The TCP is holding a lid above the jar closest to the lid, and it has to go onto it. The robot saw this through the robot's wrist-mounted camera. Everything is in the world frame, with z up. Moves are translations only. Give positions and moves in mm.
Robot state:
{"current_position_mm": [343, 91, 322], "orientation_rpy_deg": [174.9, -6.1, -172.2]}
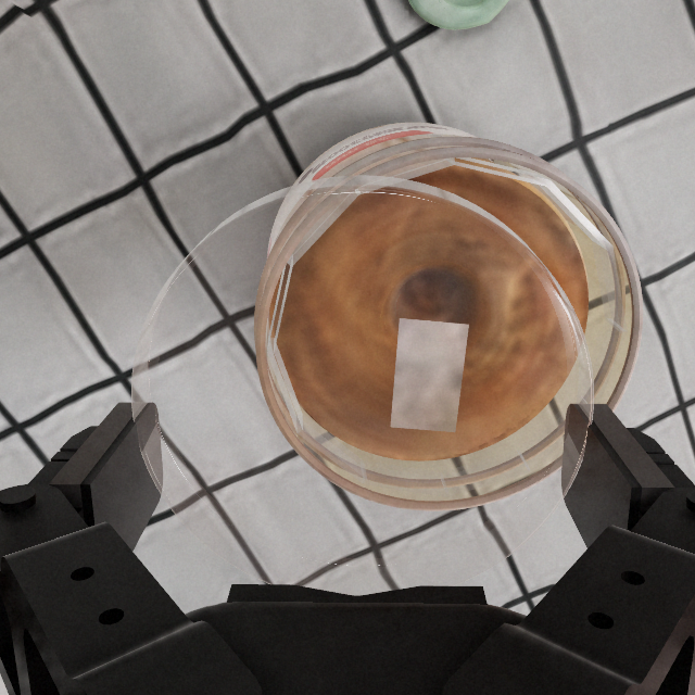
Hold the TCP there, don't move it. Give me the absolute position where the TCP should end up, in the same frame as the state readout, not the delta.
[343, 91, 322]
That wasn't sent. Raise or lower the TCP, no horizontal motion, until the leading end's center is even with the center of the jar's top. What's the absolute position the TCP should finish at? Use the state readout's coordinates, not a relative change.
[343, 91, 313]
